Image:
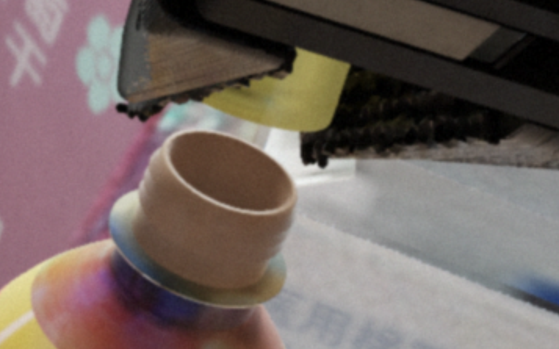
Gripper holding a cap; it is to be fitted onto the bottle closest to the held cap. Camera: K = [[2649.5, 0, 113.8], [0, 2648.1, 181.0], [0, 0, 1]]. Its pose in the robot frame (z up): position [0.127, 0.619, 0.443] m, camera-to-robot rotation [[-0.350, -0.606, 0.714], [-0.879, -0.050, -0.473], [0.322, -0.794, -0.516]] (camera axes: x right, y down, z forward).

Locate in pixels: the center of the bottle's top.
[230, 172]
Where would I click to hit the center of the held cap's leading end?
[241, 91]
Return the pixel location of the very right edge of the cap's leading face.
[329, 124]
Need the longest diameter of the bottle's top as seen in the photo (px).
147 px
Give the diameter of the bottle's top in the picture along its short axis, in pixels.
73 px
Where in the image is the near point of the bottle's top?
[215, 206]
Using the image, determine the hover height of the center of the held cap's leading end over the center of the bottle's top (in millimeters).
24.3 mm
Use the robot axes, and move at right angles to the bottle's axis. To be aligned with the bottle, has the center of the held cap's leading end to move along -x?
No
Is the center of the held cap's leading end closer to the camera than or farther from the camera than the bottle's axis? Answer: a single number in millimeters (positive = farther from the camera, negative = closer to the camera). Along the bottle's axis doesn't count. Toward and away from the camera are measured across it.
-16.8
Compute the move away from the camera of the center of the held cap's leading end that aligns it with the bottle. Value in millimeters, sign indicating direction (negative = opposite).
16.8
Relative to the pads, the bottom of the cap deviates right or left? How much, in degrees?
Hard to tell from this view: probably between 34° left and 54° right. I'd look again from closer, or from another side.
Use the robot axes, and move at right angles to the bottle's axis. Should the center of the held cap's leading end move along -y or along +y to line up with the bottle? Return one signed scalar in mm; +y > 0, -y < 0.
-12.8
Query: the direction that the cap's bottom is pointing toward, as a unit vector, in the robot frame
[-0.20, 0.09, -0.98]
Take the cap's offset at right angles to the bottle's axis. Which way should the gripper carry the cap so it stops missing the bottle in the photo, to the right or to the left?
It should carry it to the right.
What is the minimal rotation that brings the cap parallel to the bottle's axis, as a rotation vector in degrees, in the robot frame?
[-5, -12, 0]
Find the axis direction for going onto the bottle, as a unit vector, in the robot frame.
[0.00, 0.00, -1.00]
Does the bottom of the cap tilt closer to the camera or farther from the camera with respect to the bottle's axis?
Closer
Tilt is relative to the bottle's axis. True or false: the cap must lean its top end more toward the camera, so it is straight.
True
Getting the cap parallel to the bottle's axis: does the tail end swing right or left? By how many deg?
Right, 3°
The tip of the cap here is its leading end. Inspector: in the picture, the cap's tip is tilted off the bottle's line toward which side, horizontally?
Right
